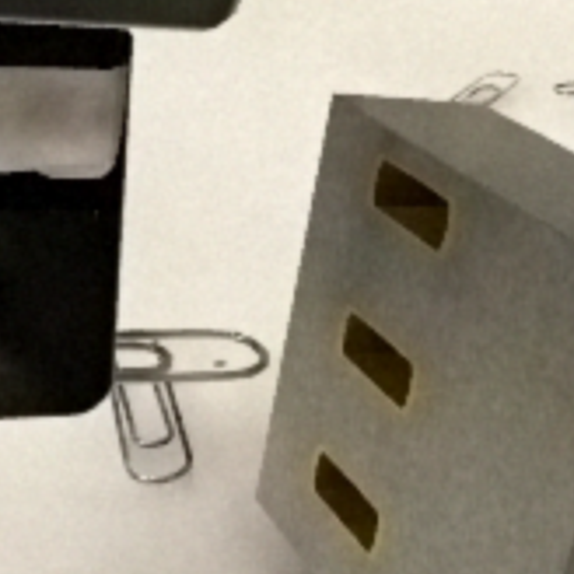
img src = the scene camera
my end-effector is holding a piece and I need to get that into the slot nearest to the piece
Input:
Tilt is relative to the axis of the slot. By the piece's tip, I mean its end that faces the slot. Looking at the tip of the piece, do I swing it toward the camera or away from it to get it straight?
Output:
Away
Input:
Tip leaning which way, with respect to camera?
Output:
Toward the camera.
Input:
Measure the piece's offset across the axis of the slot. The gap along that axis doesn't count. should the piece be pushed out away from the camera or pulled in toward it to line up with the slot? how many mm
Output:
pushed out away from the camera, 4.5 mm
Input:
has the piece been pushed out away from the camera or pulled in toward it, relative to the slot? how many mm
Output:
pulled in toward the camera, 4.5 mm
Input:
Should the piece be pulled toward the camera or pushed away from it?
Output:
pushed
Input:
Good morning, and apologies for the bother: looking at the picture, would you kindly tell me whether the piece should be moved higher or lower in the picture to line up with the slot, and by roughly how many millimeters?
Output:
Lower, by 1.2 mm
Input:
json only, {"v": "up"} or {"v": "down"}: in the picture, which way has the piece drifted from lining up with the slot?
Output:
{"v": "up"}
